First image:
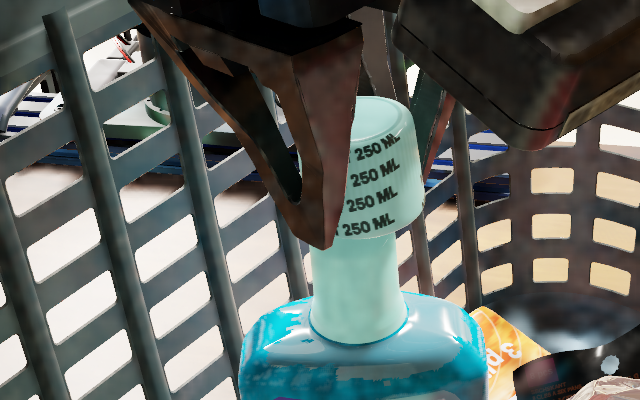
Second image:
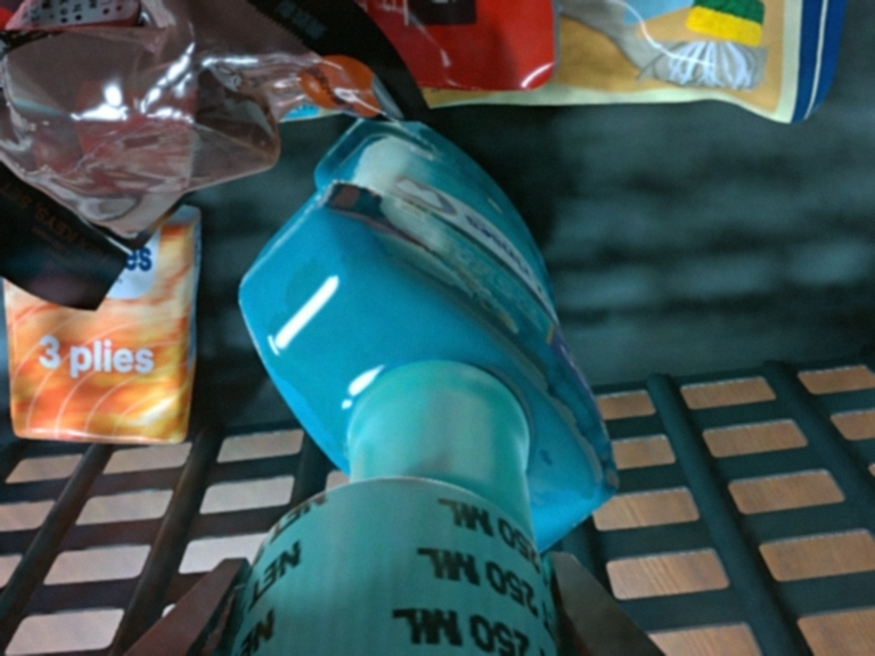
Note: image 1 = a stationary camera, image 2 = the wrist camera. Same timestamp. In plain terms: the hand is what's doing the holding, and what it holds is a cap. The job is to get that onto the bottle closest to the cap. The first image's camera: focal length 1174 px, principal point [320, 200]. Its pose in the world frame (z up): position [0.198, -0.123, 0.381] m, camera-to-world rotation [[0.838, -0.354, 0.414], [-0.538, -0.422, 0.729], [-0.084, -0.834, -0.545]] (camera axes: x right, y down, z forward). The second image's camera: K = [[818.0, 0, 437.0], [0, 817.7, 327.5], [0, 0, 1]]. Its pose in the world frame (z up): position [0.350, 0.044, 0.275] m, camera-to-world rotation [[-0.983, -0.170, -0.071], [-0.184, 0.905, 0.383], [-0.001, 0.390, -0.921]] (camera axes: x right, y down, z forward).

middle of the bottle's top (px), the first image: [351, 230]
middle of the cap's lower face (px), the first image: [365, 209]
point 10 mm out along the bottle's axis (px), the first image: [348, 200]
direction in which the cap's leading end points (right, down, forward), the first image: [0.14, 0.85, 0.51]
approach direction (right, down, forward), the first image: [0.08, 0.83, 0.54]
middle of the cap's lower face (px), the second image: [398, 588]
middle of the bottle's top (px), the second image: [438, 567]
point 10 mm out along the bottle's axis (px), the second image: [438, 628]
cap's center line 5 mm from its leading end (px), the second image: [397, 621]
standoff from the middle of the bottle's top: 5.6 mm
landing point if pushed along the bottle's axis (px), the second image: [400, 556]
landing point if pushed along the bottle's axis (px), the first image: [367, 226]
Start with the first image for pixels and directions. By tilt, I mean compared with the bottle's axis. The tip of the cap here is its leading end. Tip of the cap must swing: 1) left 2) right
1
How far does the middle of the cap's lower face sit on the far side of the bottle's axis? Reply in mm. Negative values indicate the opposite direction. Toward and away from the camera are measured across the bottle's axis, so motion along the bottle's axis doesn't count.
+1.8
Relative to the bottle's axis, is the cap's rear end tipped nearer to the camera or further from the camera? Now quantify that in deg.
2 deg further
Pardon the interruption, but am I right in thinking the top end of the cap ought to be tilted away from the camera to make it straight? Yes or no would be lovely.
No
